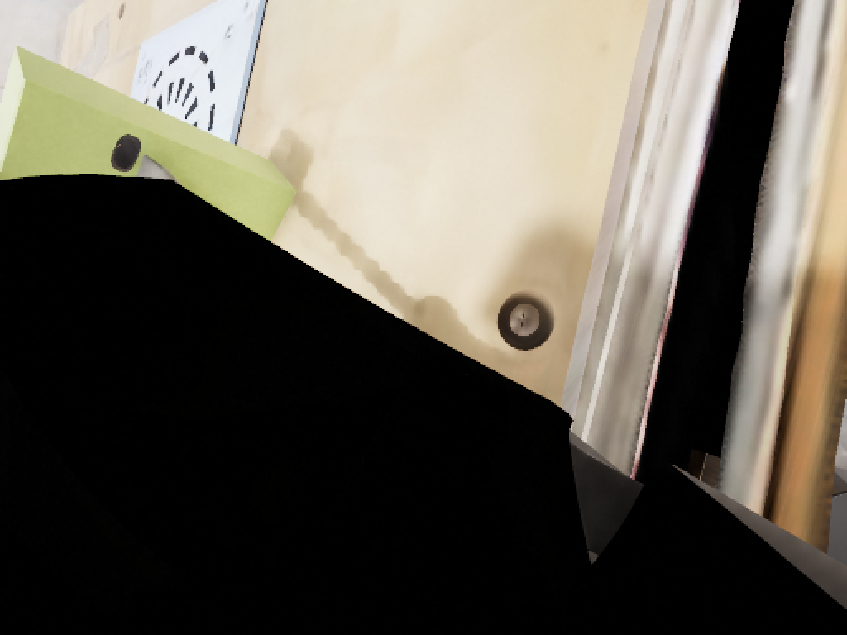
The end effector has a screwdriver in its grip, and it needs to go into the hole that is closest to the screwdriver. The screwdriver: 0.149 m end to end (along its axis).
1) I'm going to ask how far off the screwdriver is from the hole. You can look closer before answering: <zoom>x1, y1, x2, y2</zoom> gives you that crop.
<zoom>40, 60, 210, 230</zoom>
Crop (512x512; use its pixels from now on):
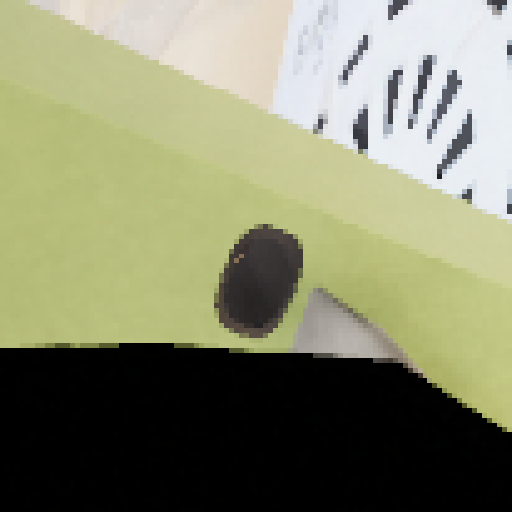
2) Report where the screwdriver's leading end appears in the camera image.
(306, 320)
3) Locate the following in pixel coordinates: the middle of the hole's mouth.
(259, 282)
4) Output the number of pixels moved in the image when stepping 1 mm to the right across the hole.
11.9
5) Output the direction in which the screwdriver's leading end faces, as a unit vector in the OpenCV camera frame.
[-0.75, -0.56, 0.35]
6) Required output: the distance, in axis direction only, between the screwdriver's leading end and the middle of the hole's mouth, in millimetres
0.3 mm
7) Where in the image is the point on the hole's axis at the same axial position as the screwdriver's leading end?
(260, 284)
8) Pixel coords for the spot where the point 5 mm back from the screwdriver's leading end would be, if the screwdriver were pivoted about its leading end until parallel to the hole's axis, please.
(318, 343)
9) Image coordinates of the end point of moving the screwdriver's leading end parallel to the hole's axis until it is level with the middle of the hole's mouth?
(305, 318)
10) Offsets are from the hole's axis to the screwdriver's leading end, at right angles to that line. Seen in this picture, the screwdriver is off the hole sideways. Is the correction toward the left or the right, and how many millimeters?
Toward the left, 2.2 mm
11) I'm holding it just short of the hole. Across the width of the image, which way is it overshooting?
To the right.
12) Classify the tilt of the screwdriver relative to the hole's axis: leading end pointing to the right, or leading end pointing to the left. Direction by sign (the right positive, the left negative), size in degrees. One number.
-13.8
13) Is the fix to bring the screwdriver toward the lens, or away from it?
Toward the lens, 4.3 mm.
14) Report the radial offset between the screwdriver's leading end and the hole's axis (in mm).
4.9 mm
